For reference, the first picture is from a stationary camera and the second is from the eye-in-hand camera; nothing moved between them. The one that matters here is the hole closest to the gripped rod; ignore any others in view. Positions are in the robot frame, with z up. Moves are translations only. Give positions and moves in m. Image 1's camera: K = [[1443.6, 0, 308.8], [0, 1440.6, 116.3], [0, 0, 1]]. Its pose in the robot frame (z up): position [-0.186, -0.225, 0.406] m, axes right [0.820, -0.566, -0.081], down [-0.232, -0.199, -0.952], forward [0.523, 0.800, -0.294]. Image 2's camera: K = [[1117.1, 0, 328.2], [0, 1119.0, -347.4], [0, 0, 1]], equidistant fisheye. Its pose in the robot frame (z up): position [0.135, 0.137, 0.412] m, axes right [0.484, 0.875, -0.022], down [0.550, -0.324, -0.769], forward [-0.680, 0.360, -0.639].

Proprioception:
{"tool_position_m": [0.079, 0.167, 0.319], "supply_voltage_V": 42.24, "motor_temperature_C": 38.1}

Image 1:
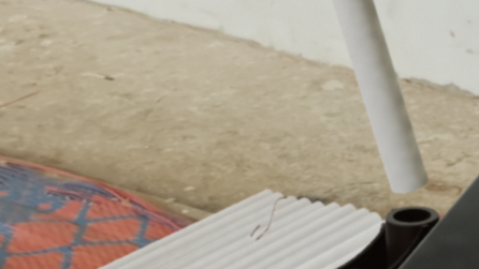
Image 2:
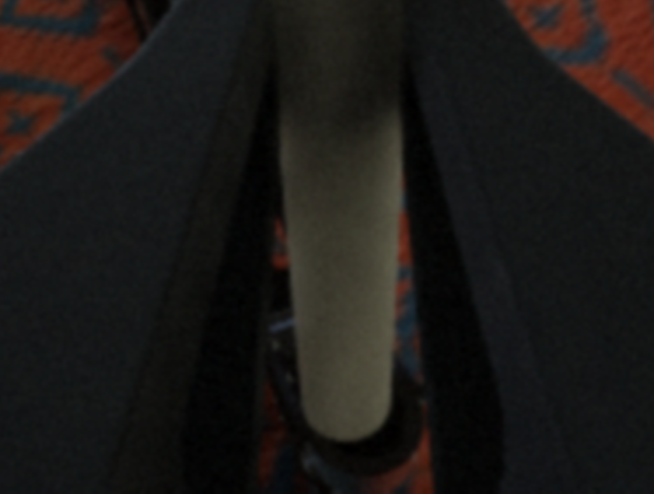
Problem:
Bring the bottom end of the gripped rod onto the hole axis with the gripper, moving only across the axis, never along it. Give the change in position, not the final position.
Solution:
[0.002, 0.003, 0.000]
